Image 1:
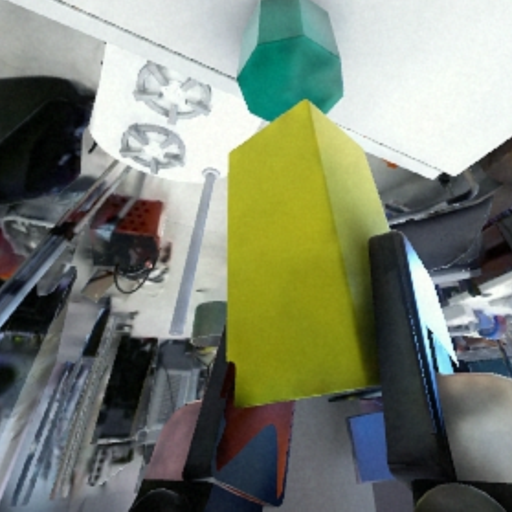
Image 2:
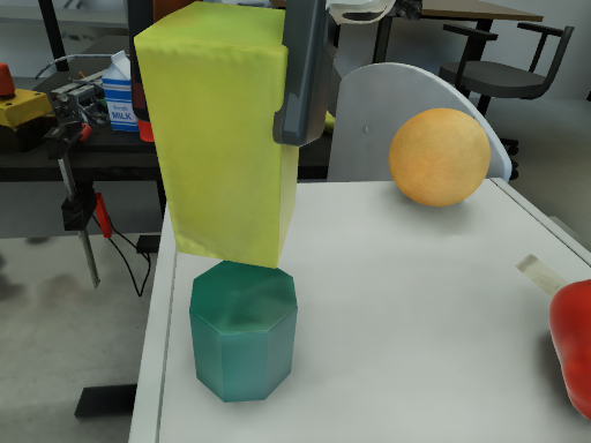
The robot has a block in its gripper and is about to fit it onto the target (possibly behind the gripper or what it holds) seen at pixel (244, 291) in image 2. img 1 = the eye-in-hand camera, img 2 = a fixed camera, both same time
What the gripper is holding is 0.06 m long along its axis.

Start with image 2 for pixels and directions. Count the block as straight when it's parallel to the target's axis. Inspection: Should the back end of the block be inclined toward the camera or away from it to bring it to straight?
The back end should be inclined 6.8° away from the camera.

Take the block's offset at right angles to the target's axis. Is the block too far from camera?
No

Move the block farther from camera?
Yes

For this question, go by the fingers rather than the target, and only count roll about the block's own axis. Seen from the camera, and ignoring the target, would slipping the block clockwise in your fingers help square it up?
Yes

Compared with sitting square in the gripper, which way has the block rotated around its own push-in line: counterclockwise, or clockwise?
It has rotated counterclockwise, by 6.4 degrees.

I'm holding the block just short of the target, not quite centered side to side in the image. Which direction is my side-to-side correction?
Rightward.

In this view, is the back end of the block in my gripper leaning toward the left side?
Yes
